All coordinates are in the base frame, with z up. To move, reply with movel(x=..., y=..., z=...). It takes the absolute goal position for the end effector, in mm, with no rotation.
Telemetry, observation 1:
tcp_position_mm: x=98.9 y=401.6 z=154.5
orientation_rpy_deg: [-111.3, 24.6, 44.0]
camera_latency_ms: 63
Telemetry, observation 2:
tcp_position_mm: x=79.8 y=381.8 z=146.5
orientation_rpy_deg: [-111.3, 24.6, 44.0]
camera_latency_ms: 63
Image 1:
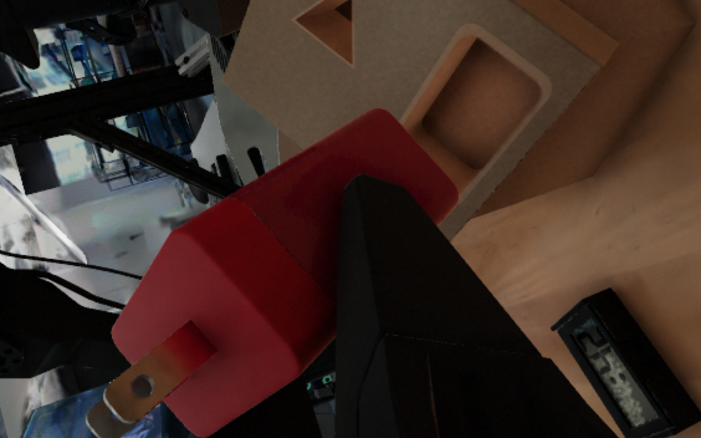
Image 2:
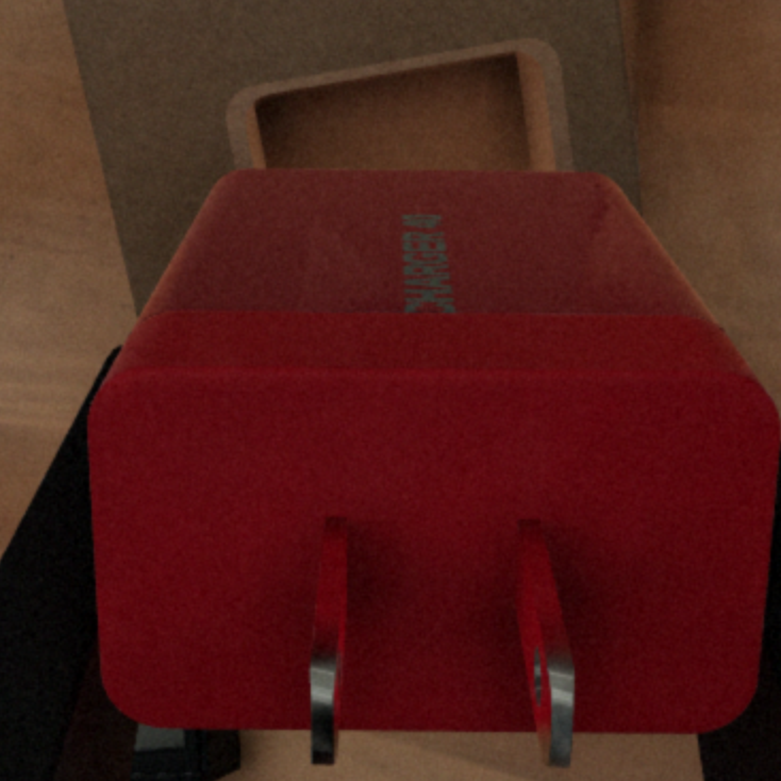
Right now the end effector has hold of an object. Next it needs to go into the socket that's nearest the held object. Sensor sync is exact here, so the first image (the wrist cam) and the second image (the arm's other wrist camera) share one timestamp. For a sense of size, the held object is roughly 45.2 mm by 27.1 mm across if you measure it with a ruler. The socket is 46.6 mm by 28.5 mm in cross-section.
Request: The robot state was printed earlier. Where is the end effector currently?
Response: x=79.8 y=381.8 z=146.5
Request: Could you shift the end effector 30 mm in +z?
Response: movel(x=79.8, y=381.8, z=176.5)
